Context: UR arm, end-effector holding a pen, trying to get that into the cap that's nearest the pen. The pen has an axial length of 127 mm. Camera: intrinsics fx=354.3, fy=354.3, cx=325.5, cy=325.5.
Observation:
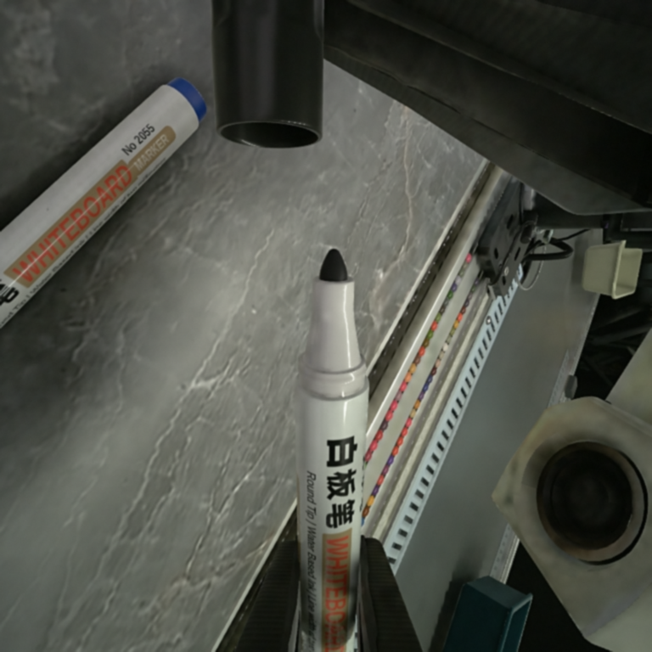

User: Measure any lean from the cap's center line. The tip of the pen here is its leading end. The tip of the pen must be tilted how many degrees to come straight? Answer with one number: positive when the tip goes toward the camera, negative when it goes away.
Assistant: -6°

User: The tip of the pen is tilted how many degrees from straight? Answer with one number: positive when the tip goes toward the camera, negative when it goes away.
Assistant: +6°

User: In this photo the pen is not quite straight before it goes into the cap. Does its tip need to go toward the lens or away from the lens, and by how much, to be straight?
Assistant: Away from the lens, 6°

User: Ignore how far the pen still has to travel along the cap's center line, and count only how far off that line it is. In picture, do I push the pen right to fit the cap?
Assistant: No

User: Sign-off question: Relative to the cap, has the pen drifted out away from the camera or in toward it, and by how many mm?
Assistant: Out away from the camera, 4.6 mm

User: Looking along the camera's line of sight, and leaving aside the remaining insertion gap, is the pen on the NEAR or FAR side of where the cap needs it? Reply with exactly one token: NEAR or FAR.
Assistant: FAR
